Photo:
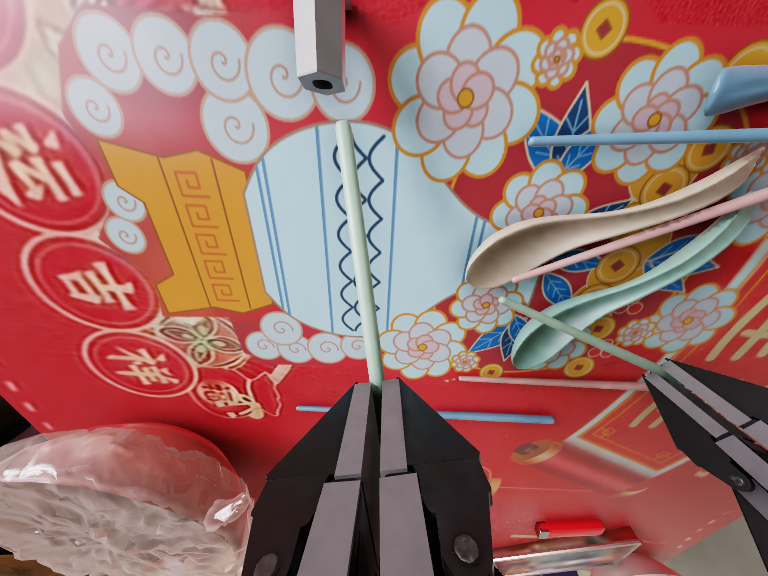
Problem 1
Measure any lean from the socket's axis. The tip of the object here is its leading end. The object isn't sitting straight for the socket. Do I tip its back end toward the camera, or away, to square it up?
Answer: Away

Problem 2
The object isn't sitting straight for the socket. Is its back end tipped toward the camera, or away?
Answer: Toward

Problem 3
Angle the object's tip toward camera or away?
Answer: toward

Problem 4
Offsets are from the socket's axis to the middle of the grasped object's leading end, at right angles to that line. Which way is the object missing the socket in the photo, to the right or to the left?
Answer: It's missing it to the right.

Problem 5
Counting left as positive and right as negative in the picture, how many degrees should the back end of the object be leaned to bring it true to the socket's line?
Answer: 6°

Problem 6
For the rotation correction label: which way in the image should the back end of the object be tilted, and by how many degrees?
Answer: Left, 6°
